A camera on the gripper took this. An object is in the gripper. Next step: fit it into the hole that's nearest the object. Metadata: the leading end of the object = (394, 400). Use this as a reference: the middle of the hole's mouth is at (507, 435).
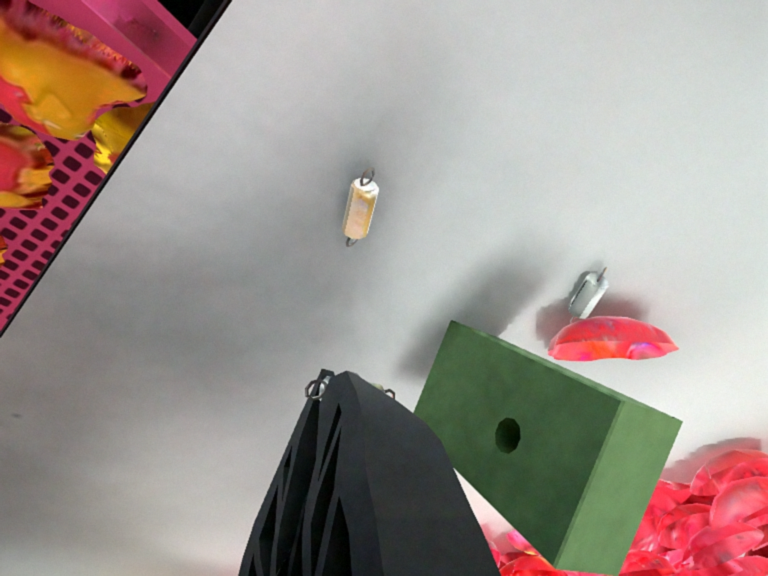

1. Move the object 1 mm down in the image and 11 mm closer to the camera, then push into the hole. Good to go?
Not yet. Swing the object's tail end 6 deg up in the image and 5 deg farther from the camera, pivoting on its leading end. Then make that move, and guide it straight in.
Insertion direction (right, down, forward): [0.84, 0.32, 0.43]
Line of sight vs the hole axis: 46 deg
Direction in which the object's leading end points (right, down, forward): [0.82, 0.23, 0.53]
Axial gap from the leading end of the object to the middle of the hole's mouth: 31 mm
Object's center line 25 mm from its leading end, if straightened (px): (309, 377)
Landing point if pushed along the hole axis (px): (482, 423)
